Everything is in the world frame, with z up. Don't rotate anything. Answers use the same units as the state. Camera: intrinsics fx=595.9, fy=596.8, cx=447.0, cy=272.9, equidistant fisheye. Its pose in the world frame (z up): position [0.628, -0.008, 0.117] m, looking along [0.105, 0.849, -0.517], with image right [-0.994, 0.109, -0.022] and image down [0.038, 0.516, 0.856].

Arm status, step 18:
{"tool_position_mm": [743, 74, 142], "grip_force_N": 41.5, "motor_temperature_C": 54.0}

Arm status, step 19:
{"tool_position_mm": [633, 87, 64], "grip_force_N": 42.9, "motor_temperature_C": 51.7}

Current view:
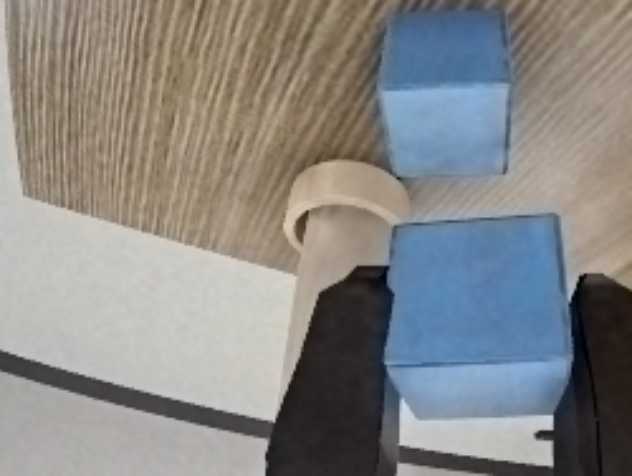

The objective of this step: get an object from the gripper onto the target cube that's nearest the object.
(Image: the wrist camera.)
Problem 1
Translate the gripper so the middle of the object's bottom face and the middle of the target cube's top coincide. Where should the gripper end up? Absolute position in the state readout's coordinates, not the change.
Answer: [640, 87, 30]
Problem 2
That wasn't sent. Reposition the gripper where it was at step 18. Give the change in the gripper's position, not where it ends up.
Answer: [110, -13, 78]
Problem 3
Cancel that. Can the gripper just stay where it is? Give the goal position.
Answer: [633, 87, 64]
